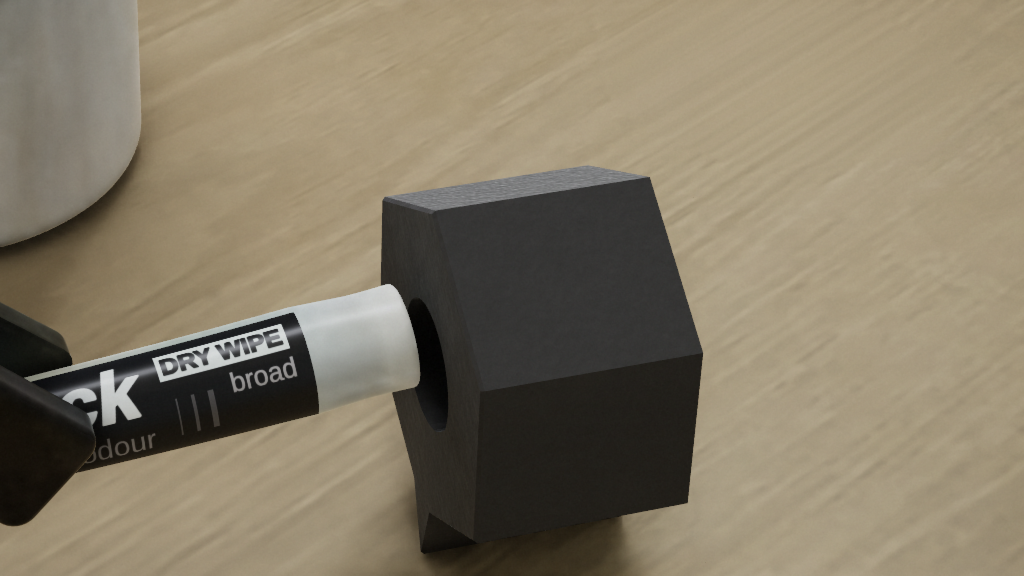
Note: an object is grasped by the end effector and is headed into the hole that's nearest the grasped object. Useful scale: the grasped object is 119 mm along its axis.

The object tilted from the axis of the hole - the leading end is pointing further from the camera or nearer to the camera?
Nearer

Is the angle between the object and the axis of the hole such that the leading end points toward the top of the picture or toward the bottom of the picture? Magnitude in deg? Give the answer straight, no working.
4° up

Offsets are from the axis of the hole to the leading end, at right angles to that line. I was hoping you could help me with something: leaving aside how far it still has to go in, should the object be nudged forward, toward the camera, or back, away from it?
back

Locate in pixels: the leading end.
(404, 335)

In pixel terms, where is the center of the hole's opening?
(426, 366)

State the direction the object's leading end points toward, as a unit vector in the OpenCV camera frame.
[0.94, -0.23, 0.24]

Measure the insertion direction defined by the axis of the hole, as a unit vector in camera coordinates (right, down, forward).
[0.95, -0.16, 0.28]

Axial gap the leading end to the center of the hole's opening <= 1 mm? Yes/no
No

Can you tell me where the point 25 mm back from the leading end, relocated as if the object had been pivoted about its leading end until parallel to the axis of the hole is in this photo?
(261, 360)

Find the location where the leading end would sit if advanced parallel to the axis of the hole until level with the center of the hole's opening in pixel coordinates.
(424, 332)
